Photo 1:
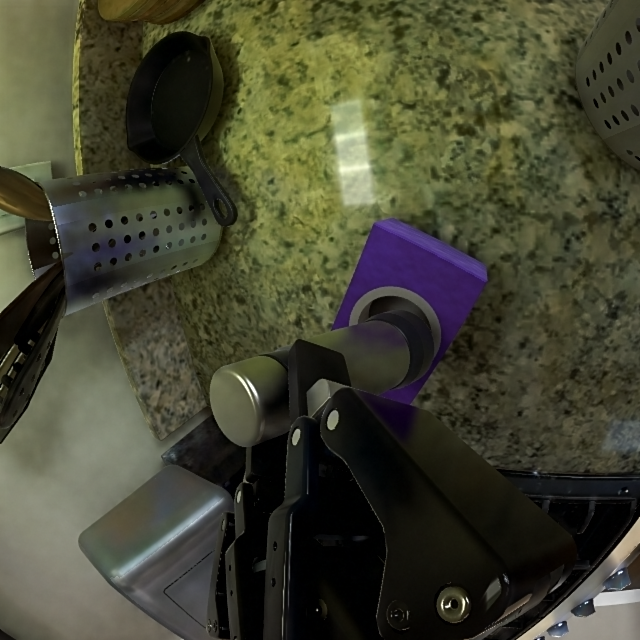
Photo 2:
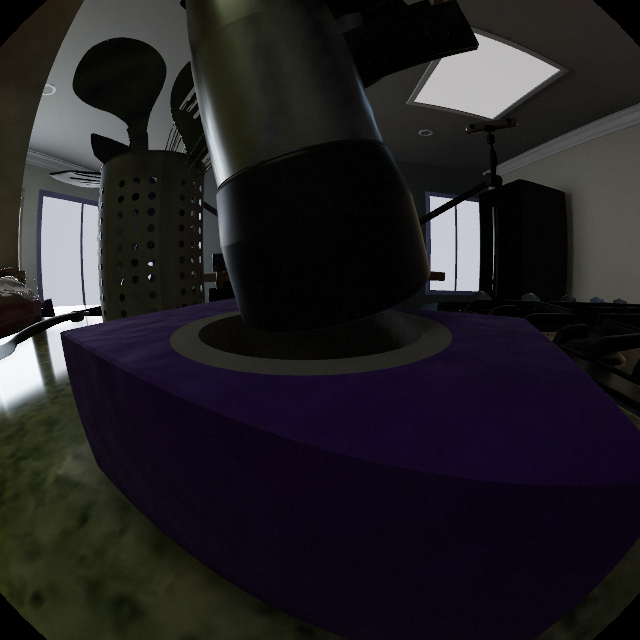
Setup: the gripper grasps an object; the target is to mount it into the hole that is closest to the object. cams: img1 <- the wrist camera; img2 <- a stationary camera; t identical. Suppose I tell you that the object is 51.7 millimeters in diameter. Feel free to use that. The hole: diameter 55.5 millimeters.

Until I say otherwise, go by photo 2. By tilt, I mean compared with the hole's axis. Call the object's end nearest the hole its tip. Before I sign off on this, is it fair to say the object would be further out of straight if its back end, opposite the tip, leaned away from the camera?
No
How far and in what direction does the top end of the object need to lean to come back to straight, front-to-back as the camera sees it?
11° away from the camera
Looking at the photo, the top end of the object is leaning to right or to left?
left
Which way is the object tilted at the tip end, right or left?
Right
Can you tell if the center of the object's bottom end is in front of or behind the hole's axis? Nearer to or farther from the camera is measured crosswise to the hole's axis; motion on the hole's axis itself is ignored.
Behind
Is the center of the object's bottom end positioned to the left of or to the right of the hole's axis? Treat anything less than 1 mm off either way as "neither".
Right
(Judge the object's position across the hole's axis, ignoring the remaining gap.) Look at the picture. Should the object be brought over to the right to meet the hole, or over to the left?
left
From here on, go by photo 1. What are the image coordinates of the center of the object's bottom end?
[400, 346]
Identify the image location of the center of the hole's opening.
[393, 333]
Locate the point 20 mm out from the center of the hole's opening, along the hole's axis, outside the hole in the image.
[385, 344]
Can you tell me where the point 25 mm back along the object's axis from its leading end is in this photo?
[384, 353]
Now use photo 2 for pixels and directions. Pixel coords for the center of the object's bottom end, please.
[335, 290]
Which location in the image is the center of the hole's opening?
[310, 324]
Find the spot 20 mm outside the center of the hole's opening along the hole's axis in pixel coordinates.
[310, 244]
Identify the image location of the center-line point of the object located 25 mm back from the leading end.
[310, 200]
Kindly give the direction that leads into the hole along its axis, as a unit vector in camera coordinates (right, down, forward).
[0.01, 0.98, 0.19]
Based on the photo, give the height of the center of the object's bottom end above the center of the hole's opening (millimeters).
8
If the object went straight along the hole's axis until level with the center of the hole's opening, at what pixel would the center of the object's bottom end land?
[335, 319]
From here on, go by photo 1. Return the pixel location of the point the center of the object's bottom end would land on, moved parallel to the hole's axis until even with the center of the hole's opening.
[402, 342]
